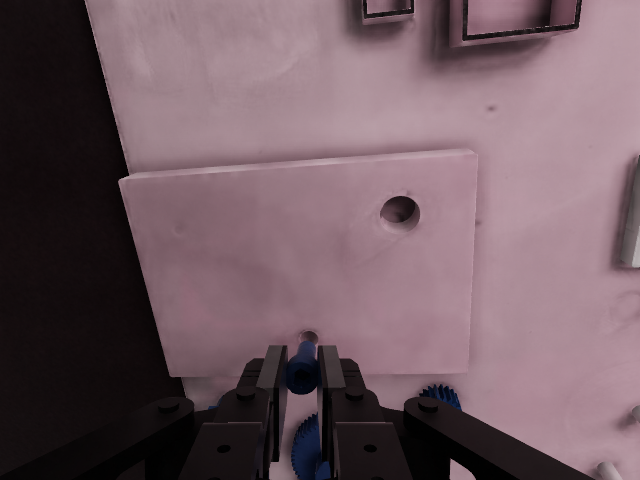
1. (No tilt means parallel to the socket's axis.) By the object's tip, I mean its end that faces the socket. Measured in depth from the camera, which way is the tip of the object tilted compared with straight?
Away from the camera
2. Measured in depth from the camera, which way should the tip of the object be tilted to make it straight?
Toward the camera
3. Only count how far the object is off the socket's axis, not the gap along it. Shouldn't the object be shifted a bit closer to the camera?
No
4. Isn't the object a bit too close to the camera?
Yes
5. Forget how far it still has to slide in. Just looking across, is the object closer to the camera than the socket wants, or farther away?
closer
